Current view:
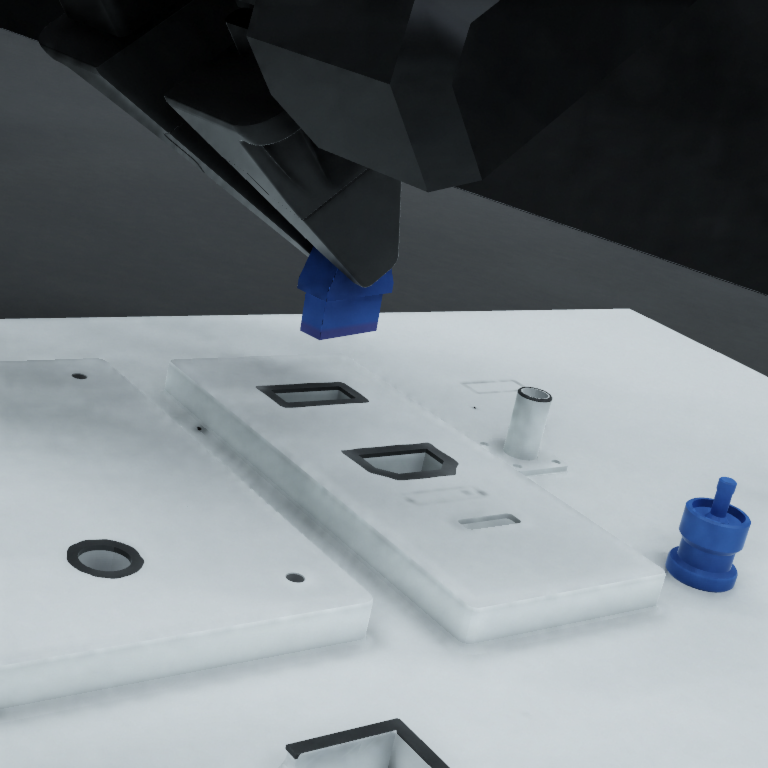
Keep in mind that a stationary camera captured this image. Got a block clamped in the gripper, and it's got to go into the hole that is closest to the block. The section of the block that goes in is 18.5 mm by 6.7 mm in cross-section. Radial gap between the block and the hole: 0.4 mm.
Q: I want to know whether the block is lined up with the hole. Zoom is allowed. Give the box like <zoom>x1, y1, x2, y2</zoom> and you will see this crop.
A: <zoom>240, 270, 410, 440</zoom>
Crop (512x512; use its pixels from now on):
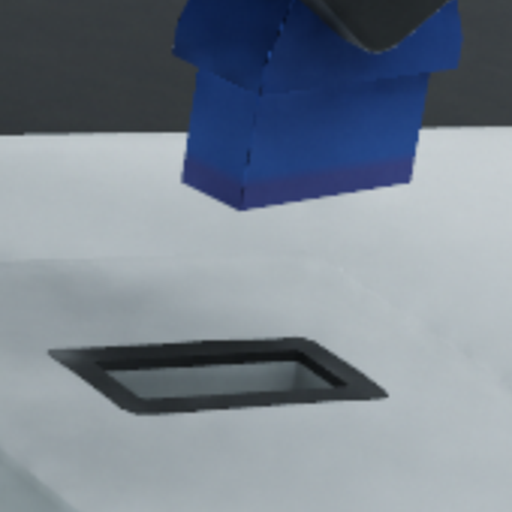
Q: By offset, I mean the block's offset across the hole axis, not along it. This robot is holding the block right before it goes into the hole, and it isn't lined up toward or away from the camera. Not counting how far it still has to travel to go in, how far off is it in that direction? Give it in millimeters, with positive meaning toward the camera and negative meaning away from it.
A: -1 mm
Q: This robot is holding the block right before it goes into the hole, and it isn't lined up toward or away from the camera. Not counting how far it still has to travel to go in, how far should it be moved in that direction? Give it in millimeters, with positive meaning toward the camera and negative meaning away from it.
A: +1 mm
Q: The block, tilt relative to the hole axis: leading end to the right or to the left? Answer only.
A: right
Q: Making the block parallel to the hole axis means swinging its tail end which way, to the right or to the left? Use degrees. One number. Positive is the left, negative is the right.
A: -2
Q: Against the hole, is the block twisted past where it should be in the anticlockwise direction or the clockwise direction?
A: anticlockwise
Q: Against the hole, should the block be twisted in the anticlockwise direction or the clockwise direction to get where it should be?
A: clockwise
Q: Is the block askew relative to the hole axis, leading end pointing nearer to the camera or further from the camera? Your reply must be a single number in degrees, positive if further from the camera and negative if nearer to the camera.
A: 1
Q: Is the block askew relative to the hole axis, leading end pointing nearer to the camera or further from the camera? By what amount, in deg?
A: 1 degree further
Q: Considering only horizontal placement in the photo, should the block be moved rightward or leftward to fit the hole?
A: It should be moved leftward.
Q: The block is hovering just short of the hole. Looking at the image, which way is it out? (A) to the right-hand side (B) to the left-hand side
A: A
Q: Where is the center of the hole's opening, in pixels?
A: (222, 374)
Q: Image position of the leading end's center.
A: (297, 182)
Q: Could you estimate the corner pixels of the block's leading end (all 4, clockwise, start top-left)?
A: (179, 181), (351, 155), (411, 183), (239, 211)
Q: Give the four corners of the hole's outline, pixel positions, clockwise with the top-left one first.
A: (90, 361), (298, 350), (351, 387), (141, 399)
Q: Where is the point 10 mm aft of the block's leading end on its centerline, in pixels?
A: (318, 58)
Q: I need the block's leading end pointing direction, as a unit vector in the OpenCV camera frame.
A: [-0.17, 0.92, 0.35]
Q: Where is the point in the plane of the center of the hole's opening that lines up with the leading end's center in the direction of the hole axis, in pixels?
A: (258, 376)
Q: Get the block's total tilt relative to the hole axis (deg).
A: 2
